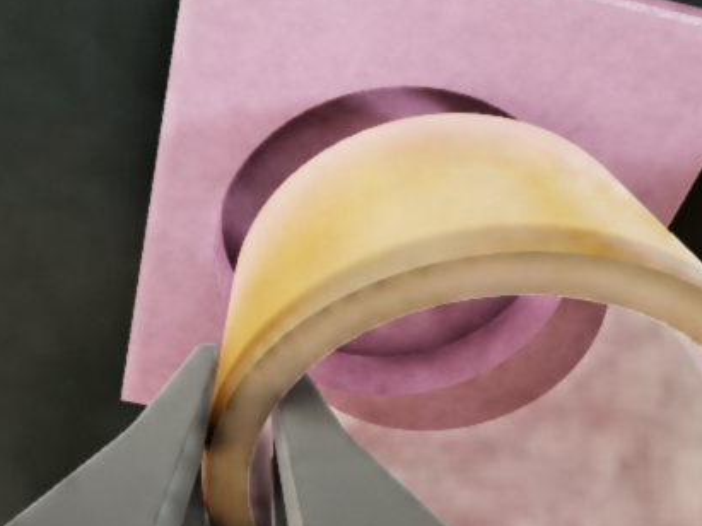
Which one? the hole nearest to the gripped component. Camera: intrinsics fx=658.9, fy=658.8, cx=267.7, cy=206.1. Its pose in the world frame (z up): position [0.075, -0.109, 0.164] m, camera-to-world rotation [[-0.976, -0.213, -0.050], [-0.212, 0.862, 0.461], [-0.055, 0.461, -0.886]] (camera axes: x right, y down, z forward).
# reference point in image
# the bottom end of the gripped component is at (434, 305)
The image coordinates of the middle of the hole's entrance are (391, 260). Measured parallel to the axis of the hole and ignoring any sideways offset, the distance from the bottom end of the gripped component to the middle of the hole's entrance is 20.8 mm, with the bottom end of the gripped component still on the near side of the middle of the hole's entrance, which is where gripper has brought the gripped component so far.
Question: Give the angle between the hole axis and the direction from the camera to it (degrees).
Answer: 33
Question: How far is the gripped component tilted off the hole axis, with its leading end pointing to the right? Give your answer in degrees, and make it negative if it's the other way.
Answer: 0
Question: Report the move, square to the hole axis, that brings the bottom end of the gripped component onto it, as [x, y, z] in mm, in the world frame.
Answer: [5.6, 3.6, 0.0]
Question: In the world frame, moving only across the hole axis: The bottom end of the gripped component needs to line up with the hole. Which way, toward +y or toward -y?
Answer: +y
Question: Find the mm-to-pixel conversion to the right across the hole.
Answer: 4.3
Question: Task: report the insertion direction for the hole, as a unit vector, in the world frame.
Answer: [0.00, 0.00, -1.00]
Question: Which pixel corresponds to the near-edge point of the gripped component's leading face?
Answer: (391, 120)
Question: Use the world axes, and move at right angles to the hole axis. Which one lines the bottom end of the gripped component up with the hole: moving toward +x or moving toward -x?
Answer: +x
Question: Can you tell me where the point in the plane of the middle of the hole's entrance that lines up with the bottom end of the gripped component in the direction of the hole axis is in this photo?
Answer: (419, 252)
